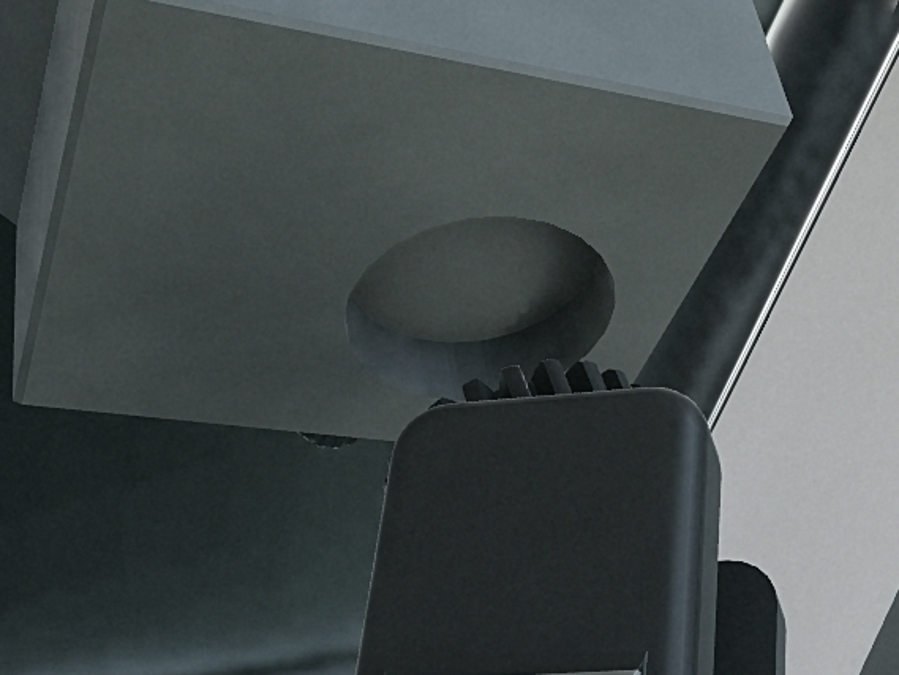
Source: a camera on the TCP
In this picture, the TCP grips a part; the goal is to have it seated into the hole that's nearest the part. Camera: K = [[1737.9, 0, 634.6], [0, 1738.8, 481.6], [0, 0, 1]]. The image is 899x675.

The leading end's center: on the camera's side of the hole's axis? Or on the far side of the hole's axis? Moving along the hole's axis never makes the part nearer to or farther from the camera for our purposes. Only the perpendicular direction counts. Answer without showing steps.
camera's side

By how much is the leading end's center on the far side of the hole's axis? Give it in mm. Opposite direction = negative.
-7

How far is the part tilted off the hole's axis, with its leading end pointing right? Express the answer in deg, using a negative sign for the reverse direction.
-7

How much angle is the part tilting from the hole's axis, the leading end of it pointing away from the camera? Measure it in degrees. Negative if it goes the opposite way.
+2

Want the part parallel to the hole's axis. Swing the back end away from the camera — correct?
yes
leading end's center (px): [521, 454]
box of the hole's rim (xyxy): [344, 217, 615, 399]
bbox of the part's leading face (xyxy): [381, 355, 654, 544]
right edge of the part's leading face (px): [655, 415]
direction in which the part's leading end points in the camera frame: [-0.31, -0.75, 0.58]
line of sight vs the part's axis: 52°
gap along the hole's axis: 21 mm
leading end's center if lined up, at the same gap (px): [517, 509]
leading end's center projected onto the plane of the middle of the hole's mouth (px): [484, 255]
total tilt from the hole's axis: 8°
